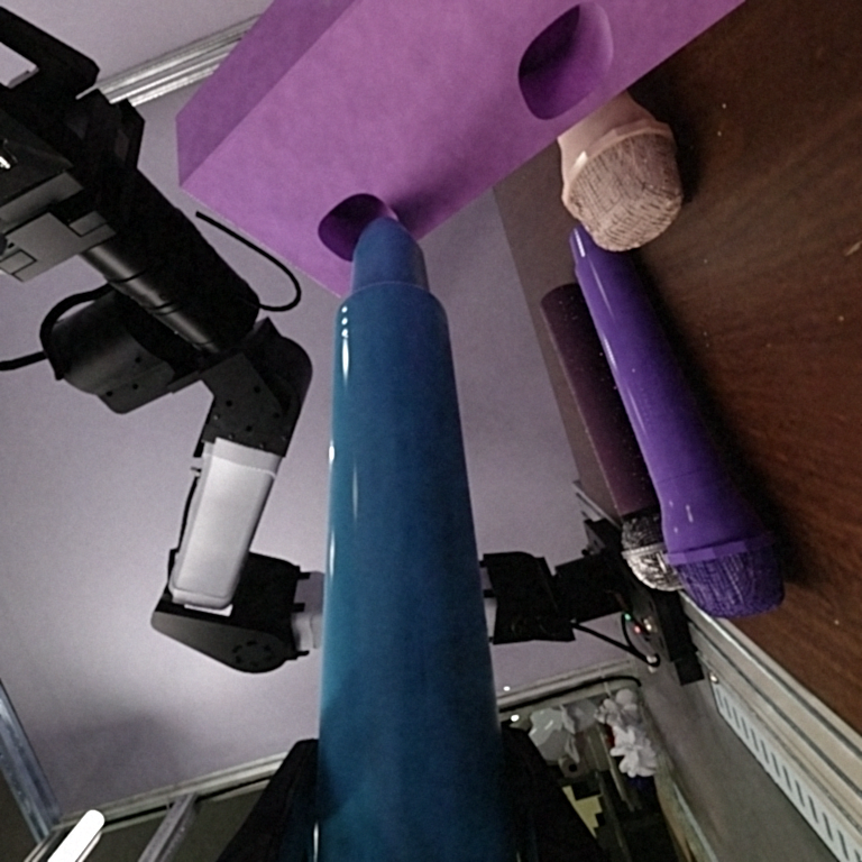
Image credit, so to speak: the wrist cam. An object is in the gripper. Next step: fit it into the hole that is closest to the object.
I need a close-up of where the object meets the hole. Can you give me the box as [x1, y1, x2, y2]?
[230, 130, 560, 460]
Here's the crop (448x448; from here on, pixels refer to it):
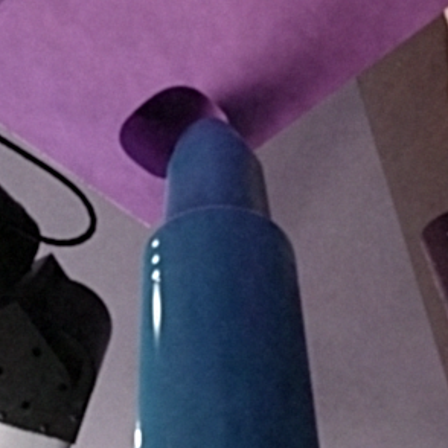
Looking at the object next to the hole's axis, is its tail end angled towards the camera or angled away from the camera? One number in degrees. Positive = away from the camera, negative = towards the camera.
-5
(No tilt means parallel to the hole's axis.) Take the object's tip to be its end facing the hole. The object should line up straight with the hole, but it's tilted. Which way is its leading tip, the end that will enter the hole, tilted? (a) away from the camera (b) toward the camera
a
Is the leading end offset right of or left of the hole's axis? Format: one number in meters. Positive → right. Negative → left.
0.008
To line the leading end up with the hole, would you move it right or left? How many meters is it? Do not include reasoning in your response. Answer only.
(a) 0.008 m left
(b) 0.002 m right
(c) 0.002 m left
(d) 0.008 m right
a
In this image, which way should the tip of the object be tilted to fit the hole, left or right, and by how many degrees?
Left, 10 degrees
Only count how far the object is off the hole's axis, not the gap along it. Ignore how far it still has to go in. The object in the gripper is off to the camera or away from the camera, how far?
Away from the camera, 3 mm.
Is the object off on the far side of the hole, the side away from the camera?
Yes
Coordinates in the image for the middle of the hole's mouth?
(175, 136)
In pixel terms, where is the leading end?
(215, 147)
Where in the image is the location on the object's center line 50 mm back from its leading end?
(222, 314)
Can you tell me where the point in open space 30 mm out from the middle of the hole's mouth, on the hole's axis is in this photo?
(202, 231)
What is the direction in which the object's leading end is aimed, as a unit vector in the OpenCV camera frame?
[-0.07, -0.88, 0.47]
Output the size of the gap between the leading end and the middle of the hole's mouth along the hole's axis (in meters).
0.004 m
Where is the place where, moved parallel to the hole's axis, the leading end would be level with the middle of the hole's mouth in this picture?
(211, 136)
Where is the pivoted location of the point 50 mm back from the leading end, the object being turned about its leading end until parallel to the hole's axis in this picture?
(268, 316)
